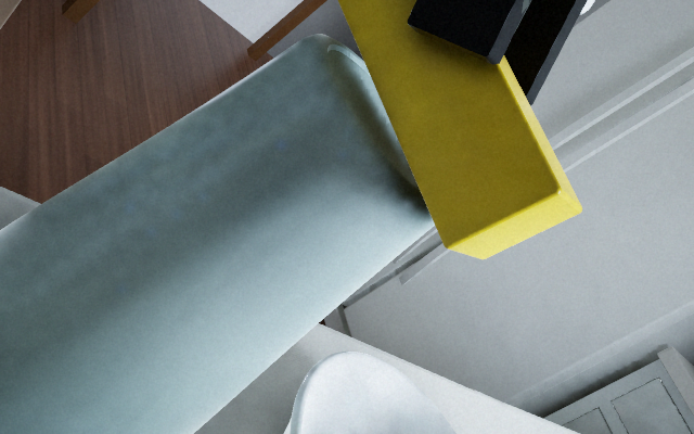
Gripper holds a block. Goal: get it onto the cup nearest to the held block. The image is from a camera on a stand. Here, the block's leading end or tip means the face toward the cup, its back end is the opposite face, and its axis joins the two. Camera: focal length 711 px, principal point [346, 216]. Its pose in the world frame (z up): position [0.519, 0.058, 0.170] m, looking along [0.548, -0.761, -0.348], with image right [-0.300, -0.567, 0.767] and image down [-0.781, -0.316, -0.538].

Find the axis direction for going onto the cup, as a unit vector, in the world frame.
[0.00, 0.00, -1.00]
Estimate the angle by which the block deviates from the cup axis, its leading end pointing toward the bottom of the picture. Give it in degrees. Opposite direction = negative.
-6
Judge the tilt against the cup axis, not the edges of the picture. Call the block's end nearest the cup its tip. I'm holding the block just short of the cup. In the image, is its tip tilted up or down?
Up
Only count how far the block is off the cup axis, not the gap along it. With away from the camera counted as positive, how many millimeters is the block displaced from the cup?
-7.0 mm
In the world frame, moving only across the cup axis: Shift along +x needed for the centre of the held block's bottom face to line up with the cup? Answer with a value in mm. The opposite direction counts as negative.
3.8
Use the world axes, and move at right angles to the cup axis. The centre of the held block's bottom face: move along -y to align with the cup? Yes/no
yes
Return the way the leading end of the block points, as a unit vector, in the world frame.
[0.09, 0.05, -0.99]
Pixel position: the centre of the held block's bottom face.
[398, 106]
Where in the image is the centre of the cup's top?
[384, 122]
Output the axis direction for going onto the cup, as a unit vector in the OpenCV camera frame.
[-0.77, 0.54, 0.35]
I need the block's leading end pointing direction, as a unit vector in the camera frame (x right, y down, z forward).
[-0.82, 0.45, 0.36]
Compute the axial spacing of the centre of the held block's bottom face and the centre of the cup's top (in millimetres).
6.8 mm
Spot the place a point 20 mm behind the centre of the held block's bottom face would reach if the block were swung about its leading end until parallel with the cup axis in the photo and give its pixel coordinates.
[465, 56]
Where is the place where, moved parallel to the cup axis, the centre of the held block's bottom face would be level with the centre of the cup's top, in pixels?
[376, 122]
